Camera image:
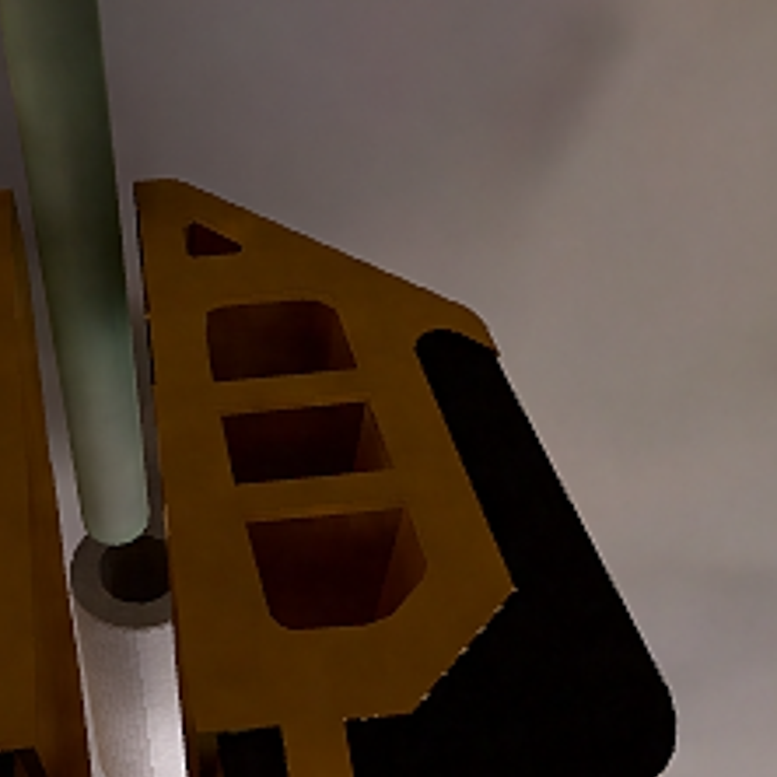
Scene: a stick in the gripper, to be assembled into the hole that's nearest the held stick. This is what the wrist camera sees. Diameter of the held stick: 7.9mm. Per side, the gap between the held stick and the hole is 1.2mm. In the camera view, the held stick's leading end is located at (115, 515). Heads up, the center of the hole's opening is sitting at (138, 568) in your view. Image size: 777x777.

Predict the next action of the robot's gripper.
Swing the stick's back end 6 deg to the far side, pivoting on its leading end. Move the stick 2.1 mm right and 1.8 mm to the far side. Then slide it straight in.
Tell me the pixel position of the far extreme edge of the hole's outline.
(134, 534)
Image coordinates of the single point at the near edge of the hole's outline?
(143, 603)
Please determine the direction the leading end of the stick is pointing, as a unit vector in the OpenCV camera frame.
[0.09, 0.67, 0.74]
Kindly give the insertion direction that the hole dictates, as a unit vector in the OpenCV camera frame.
[0.10, 0.74, 0.66]
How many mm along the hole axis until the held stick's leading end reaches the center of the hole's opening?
13.5 mm
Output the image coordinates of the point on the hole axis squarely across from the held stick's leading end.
(131, 501)
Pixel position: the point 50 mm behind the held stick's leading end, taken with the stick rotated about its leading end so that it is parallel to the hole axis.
(75, 192)
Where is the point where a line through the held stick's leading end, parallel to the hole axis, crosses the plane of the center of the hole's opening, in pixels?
(123, 582)
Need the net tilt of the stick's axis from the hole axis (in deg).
6 deg
